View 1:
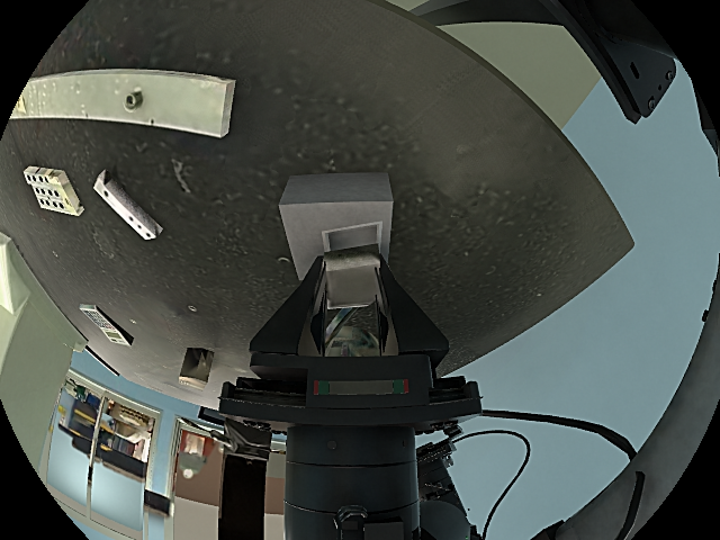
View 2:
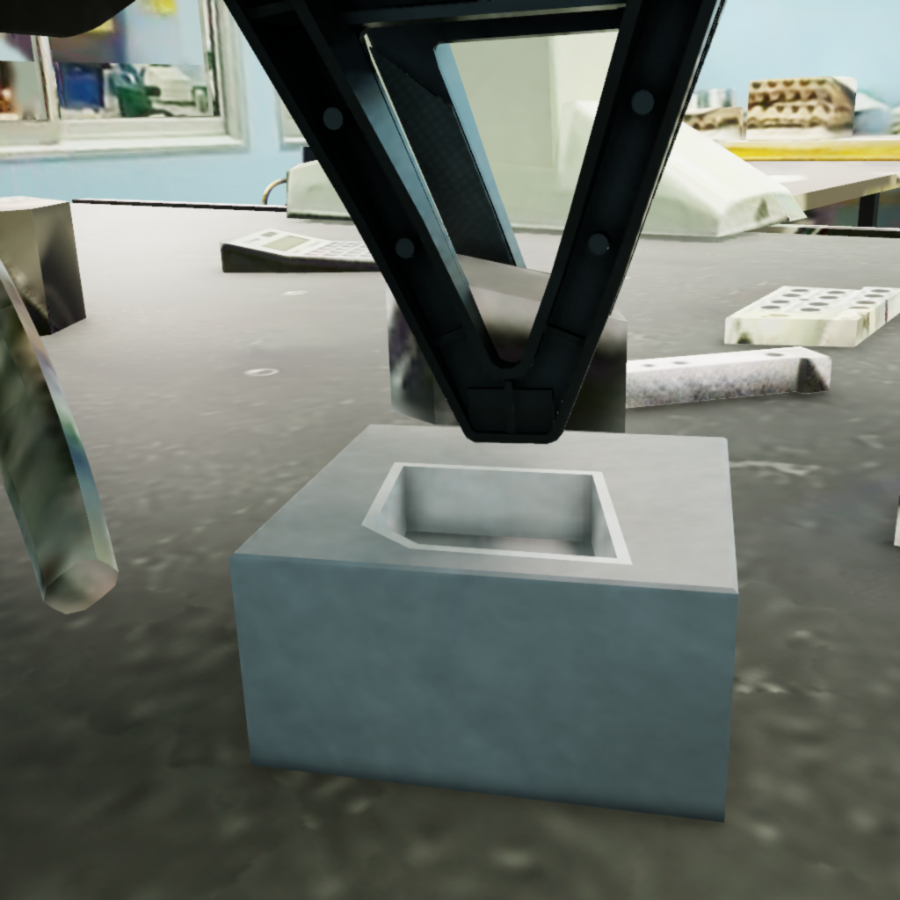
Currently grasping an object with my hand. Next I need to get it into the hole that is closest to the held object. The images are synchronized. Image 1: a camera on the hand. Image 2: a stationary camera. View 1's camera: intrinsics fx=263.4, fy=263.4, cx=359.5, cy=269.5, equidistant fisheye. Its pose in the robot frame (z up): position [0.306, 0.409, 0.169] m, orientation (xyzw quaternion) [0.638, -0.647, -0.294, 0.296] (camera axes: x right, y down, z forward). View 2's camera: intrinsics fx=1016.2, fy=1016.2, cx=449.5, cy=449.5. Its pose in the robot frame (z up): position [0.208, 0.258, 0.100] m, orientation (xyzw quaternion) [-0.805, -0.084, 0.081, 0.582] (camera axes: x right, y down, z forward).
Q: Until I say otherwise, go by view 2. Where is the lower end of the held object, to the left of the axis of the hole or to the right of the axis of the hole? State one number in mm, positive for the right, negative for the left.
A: 2.2
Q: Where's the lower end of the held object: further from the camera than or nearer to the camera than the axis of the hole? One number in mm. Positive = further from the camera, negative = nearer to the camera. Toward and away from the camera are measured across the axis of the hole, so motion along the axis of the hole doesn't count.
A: -0.2
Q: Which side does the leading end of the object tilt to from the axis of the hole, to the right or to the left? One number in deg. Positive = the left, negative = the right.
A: 0
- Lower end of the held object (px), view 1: (351, 265)
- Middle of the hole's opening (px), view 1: (352, 247)
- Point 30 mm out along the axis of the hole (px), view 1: (351, 281)
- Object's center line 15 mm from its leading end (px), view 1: (351, 284)
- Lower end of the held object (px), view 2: (508, 398)
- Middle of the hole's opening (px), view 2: (496, 506)
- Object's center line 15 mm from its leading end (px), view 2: (506, 306)
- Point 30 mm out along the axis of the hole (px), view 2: (493, 330)
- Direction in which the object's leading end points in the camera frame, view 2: [0.03, 0.95, 0.31]
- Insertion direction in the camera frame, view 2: [0.03, 0.95, 0.31]
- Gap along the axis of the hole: 18.8 mm
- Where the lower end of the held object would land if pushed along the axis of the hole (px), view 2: (509, 506)
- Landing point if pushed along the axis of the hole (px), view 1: (352, 245)
